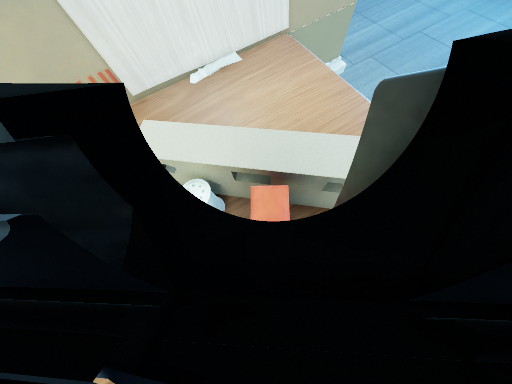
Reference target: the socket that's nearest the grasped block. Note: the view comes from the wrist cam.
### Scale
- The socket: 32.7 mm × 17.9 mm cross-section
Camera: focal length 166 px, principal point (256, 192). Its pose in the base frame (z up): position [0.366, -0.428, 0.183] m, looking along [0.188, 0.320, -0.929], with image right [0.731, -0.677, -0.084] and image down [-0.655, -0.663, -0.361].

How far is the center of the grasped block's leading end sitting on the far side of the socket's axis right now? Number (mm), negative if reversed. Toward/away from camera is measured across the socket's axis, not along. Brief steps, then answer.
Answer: Leading end at (269, 187), socket at (251, 178)
Gap along the axis ≈ 8.7 mm
Pushed straight in, it lands at (270, 177)
Its miss has a component of 4.1 px to the near side
Scale that way ≈ 0.52 px/mm
Offset = 4.1 / 0.52 = 7.9 mm
Answer: -7.9
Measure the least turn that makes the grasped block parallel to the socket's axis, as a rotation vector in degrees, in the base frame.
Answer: [-7, 9, -8]
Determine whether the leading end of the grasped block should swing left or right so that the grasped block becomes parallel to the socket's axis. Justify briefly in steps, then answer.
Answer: Leading end at (269, 187)
20 mm back along its center line: (269, 212)
If it were straight, that would be at (265, 211)
The difference has a component of 4.5 px right
At about 1.33 px/mm, that's 4.5 / 1.33 = 3.4 mm
Its rear end leans asin(3.4 / 20) = 10° that way, so its leading end points left
Answer: right
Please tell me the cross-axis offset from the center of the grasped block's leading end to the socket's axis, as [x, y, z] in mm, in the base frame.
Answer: [-10.1, 12.8, -5.9]
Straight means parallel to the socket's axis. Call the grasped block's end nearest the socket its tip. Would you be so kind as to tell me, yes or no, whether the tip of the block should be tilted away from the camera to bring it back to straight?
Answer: Yes
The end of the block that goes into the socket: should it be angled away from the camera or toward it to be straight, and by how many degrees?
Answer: Away from the camera, 10°
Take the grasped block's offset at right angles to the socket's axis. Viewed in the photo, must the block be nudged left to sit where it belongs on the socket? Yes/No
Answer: Yes
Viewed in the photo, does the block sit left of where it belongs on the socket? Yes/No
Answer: No
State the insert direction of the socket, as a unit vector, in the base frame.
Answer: [0.79, 0.62, 0.00]
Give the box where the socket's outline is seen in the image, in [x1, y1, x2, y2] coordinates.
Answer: [230, 171, 270, 184]
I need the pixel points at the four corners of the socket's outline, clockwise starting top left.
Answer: (230, 171), (270, 175), (270, 184), (235, 180)
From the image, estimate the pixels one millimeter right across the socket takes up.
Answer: 1.2
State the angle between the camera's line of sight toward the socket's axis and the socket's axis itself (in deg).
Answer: 65°
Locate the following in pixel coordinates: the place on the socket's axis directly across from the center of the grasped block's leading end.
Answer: (249, 187)
